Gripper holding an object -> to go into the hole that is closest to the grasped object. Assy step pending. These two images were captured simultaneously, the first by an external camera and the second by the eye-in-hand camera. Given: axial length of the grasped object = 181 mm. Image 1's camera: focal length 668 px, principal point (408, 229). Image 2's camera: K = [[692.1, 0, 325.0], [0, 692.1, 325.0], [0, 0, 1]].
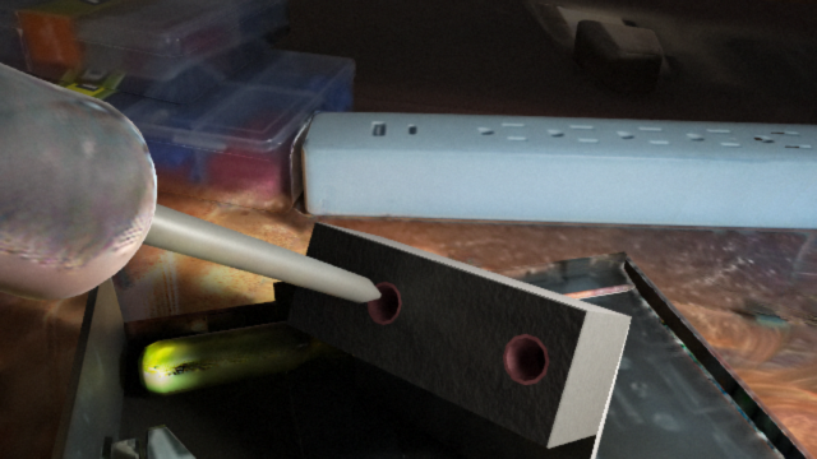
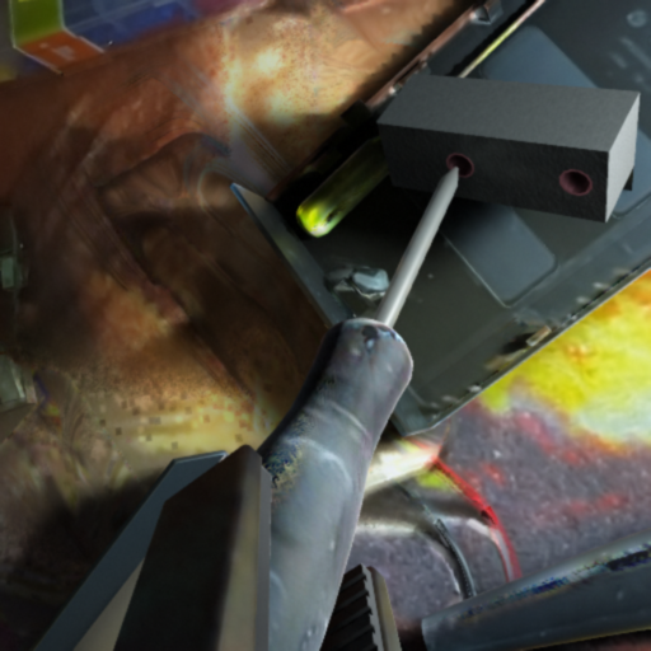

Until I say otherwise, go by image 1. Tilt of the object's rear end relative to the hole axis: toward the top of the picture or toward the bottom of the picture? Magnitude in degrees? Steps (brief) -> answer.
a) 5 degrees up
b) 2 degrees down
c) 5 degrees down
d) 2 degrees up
Leading end at (377, 295)
50 mm back along its center line: (238, 247)
If it were straight, that would be at (187, 273)
The difference has a component of 30.4 px toward the top of the picture
At about 6.42 px/mm, that's 30.4 / 6.42 = 4.7 mm
Its rear end leans asin(4.7 / 50) = 5° that way, so its leading end points toward the bottom of the picture
Answer: a

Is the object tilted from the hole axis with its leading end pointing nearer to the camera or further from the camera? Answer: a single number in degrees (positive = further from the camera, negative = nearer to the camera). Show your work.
Leading end at (377, 295)
50 mm back along its center line: (238, 247)
If it were straight, that would be at (187, 273)
The difference has a component of 40.9 px nearer to the camera
At about 4.16 px/mm, that's 40.9 / 4.16 = 9.8 mm
Its rear end leans asin(9.8 / 50) = 11° that way, so its leading end points further from the camera
Answer: 11
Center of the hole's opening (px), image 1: (384, 303)
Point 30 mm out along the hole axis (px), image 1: (288, 293)
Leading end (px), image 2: (455, 168)
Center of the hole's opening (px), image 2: (460, 165)
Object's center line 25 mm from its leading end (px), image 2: (432, 215)
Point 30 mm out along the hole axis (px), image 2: (417, 230)
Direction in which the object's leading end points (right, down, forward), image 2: [0.39, -0.68, 0.62]
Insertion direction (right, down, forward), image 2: [0.50, -0.74, 0.44]
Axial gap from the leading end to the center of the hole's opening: 3.7 mm
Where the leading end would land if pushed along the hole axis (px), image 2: (460, 161)
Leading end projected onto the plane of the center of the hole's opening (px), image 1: (387, 296)
